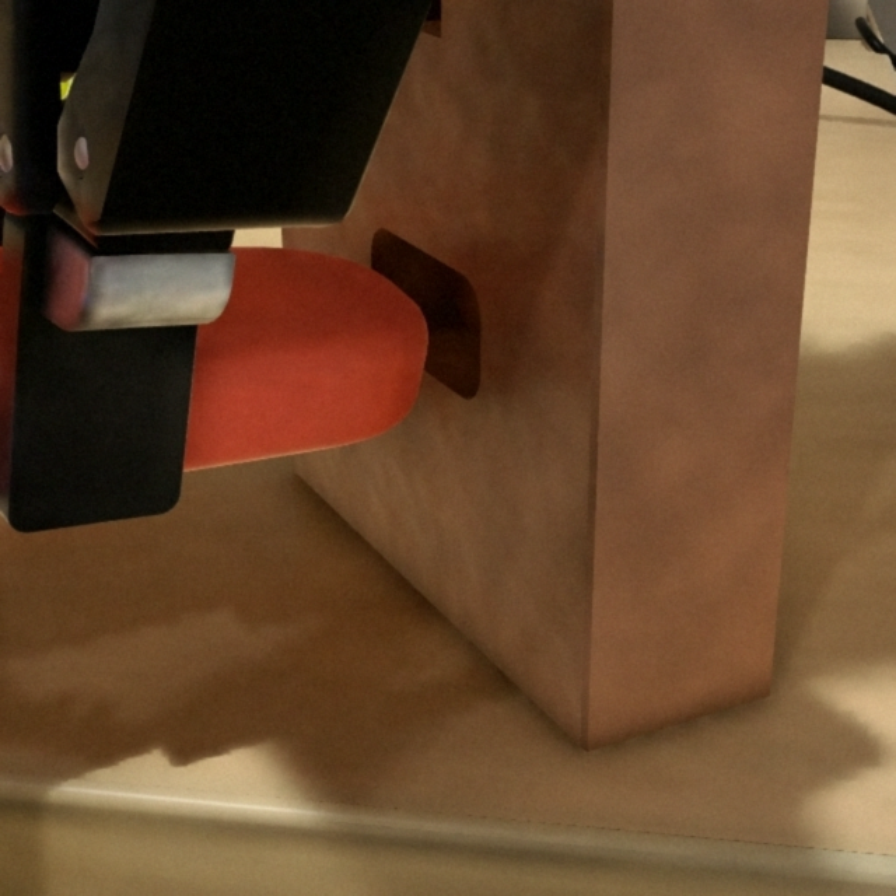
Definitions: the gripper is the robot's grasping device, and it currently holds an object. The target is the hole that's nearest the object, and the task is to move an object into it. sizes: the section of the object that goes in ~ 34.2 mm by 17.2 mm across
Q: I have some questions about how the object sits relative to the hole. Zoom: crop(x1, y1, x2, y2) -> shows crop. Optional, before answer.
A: crop(110, 70, 630, 590)
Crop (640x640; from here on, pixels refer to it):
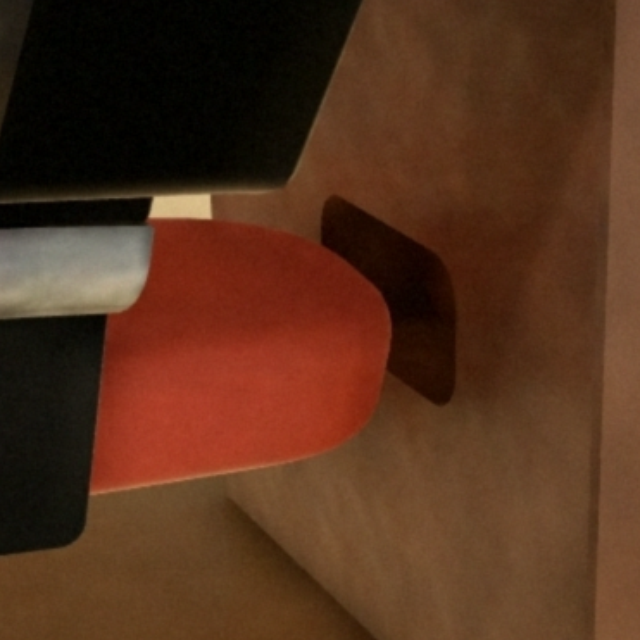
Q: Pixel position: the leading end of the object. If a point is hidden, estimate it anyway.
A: [355, 329]
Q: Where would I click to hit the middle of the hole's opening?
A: [384, 297]
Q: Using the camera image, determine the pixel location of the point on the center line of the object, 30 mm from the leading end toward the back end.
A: [123, 346]
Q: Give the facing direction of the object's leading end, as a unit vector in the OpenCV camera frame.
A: [0.83, -0.10, 0.55]
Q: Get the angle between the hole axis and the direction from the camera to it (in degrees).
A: 65 deg
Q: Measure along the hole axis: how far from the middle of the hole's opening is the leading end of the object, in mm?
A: 2.0 mm
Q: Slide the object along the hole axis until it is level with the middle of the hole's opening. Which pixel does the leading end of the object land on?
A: [370, 326]
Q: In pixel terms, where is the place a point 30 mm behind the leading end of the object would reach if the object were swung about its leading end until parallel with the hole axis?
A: [112, 372]
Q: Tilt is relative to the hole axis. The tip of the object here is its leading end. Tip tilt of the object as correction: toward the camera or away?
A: As correction, the tip should be tilted 8° toward the camera.
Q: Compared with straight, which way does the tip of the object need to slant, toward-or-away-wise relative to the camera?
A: Toward the camera
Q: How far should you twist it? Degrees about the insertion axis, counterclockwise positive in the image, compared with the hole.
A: +10
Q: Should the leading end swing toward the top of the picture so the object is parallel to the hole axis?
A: yes
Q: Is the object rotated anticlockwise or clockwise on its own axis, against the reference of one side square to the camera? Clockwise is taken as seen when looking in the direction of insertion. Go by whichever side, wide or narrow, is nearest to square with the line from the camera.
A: clockwise
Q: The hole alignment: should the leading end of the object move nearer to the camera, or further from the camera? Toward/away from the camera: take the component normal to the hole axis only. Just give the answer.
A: nearer
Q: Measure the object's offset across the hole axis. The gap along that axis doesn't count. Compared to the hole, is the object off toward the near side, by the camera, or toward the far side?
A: Toward the far side, 5.3 mm.
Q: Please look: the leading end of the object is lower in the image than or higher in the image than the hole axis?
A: lower
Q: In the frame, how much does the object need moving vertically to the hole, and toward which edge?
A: 3.1 mm, toward the top edge
